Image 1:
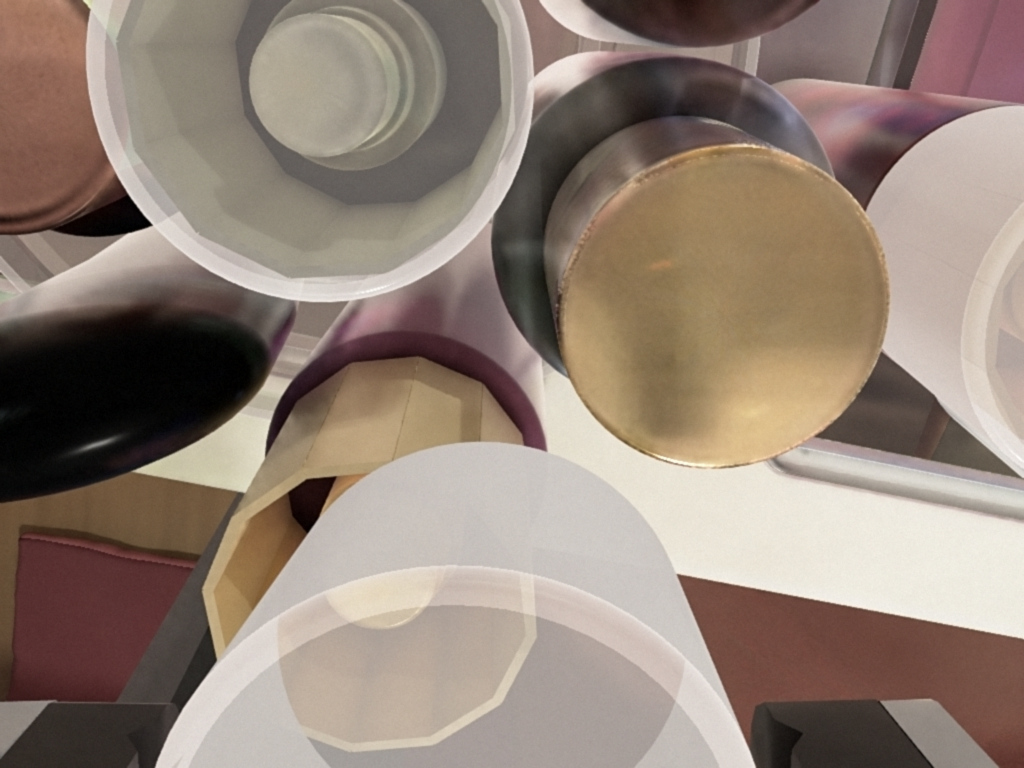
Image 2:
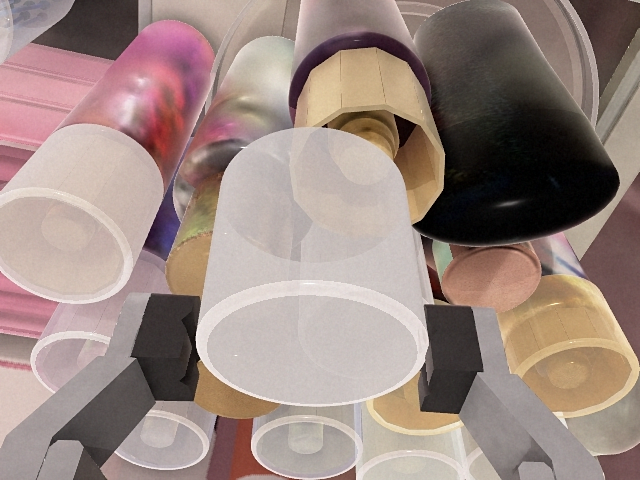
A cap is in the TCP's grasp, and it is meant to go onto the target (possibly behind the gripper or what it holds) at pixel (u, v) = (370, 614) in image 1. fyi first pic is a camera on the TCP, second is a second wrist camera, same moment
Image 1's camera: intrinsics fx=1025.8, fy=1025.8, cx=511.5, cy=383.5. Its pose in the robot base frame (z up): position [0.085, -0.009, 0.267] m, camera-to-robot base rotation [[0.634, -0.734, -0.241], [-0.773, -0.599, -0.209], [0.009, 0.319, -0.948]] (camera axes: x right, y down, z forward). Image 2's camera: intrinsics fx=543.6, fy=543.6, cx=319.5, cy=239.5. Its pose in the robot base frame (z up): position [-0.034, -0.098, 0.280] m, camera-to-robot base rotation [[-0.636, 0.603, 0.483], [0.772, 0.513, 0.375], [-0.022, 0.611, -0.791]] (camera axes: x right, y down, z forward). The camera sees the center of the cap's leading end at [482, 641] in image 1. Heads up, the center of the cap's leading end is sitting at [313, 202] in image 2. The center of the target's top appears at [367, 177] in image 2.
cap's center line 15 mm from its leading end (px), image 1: [477, 697]
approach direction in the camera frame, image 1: [-0.01, -0.32, 0.95]
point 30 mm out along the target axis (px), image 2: [373, 245]
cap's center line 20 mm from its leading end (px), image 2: [311, 261]
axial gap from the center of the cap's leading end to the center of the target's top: 10 mm
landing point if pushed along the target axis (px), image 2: [314, 183]
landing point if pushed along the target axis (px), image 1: [483, 599]
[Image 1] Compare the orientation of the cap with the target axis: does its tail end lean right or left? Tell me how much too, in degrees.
left, 2°
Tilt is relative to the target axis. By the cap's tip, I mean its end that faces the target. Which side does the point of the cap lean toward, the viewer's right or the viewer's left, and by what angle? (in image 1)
The viewer's right, 2°
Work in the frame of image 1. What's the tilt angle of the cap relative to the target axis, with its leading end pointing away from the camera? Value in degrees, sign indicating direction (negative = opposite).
10
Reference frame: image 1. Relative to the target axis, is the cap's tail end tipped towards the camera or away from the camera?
towards
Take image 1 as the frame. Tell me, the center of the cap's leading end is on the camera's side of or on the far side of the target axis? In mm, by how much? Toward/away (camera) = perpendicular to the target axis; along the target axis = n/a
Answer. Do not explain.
camera's side, 4 mm
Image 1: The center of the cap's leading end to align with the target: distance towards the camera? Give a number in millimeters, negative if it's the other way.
-4
